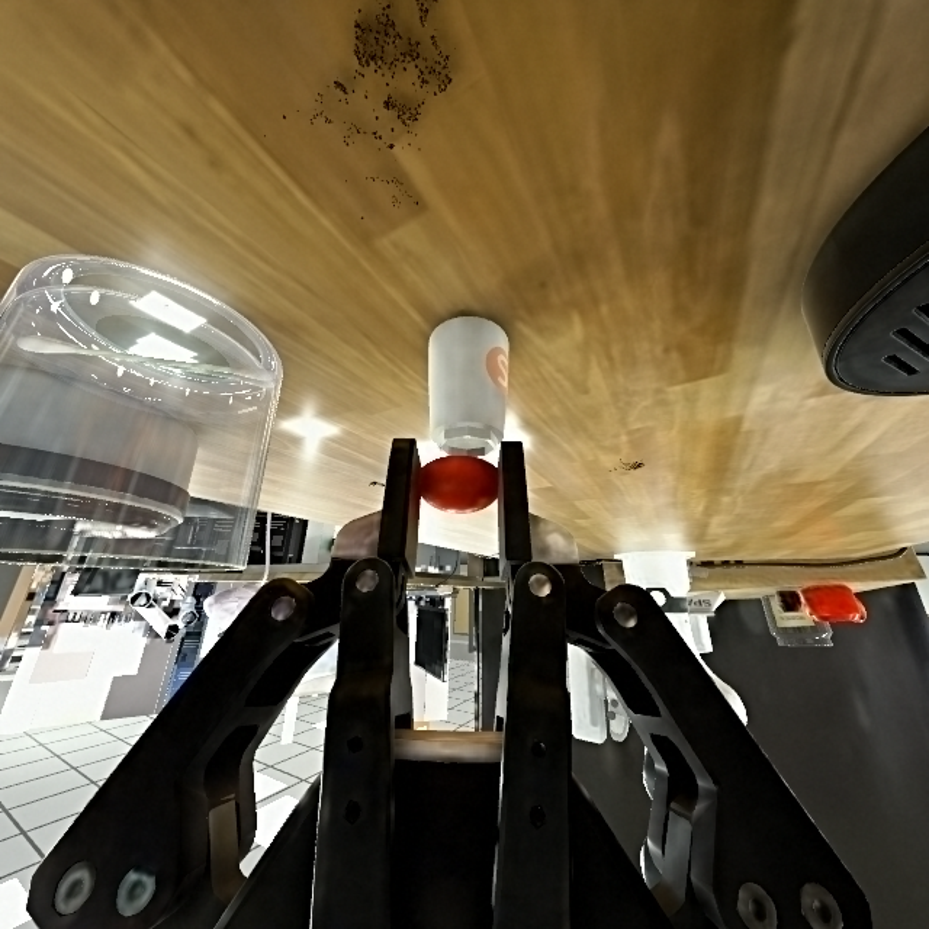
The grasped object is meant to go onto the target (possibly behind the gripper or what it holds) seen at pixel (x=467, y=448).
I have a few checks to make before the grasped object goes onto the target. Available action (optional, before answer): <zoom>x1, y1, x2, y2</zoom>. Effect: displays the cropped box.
<zoom>380, 380, 540, 540</zoom>
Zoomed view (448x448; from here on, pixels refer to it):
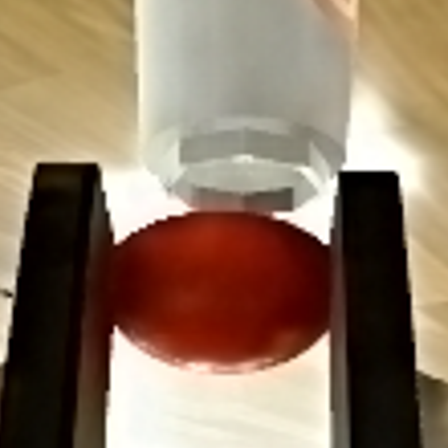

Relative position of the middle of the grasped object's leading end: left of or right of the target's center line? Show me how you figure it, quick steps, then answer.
Leading end at (222, 276), target at (243, 191)
Gap along the axis ≈ 15.1 mm
Pushed straight on, it lands at (225, 164)
Its miss has a component of 18.7 px left
Scale that way ≈ 7.49 px/mm
Offset = 18.7 / 7.49 = 2.5 mm
Answer: Left

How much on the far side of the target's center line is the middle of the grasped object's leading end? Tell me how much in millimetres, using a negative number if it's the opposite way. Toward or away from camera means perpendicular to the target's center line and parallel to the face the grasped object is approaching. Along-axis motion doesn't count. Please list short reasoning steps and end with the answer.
Leading end at (222, 276), target at (243, 191)
Gap along the axis ≈ 15.1 mm
Pushed straight on, it lands at (225, 164)
Its miss has a component of 26.3 px closer to the camera
Scale that way ≈ 2.93 px/mm
Offset = 26.3 / 2.93 = 9.0 mm
Answer: -9.0

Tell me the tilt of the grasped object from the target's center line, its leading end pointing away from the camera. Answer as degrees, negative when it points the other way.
14

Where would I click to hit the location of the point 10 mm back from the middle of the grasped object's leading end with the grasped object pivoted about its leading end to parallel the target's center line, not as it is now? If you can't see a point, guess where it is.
(221, 355)
